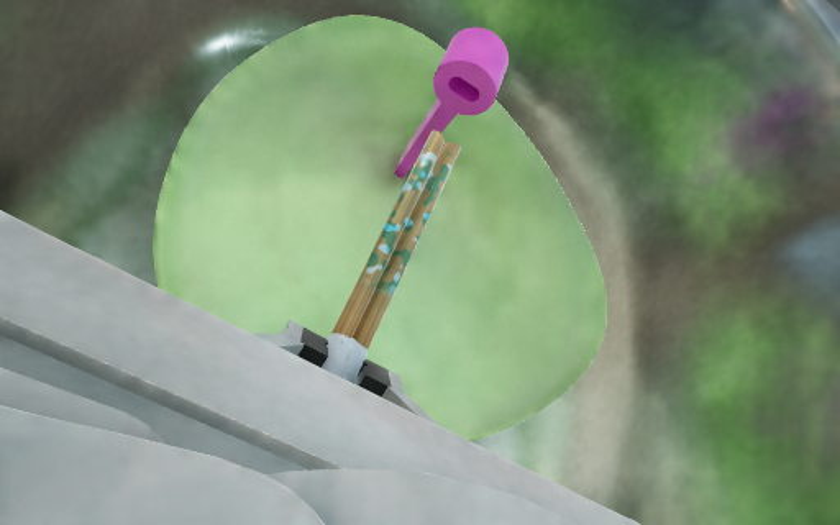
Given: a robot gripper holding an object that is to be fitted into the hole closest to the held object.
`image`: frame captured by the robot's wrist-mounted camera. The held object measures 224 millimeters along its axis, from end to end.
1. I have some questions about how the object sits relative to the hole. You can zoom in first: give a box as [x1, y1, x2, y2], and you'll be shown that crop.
[350, 10, 560, 220]
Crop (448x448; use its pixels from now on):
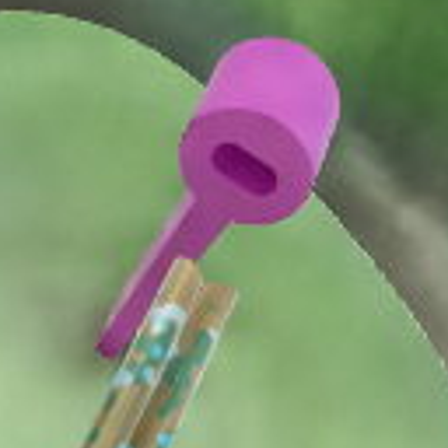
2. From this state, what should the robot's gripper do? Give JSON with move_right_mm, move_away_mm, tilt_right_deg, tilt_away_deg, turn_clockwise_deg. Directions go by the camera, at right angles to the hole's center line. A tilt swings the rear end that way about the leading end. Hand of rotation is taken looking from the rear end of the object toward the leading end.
{"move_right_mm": -1.4, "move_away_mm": -0.1, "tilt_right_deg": 2, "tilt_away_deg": -9, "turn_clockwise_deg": 0}
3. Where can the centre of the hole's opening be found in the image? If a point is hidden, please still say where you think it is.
(244, 169)
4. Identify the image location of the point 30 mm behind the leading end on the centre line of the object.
(145, 404)
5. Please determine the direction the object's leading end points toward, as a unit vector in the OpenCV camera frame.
[0.38, -0.84, 0.38]
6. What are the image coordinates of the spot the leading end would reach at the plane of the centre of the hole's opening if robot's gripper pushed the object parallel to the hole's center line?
(250, 173)
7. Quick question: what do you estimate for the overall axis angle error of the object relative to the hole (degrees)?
9 degrees
